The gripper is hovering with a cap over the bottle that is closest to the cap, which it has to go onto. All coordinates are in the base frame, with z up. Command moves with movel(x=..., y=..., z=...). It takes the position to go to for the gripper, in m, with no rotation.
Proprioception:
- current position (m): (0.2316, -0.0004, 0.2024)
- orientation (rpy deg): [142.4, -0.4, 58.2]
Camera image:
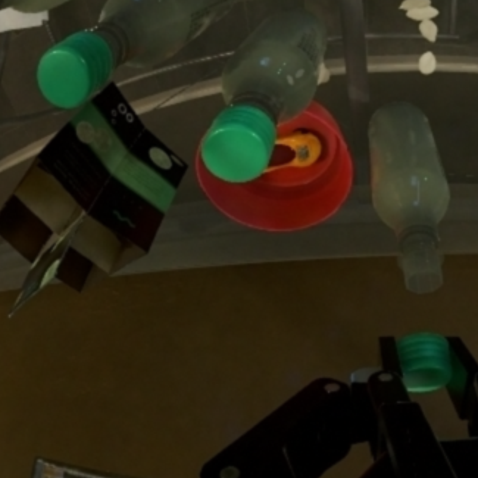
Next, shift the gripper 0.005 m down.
movel(x=0.2316, y=-0.0004, z=0.1974)
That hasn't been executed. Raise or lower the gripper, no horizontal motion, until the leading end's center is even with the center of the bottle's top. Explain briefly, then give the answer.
Now at (0.2316, -0.0004, 0.2024)
Move by (0.0000, 0.0000, -0.0378)
x: 0.2316 + 0.0000 = 0.2316
y: -0.0004 + 0.0000 = -0.0004
z: 0.2024 - 0.0378 = 0.1646
Final answer: movel(x=0.2316, y=-0.0004, z=0.1646)
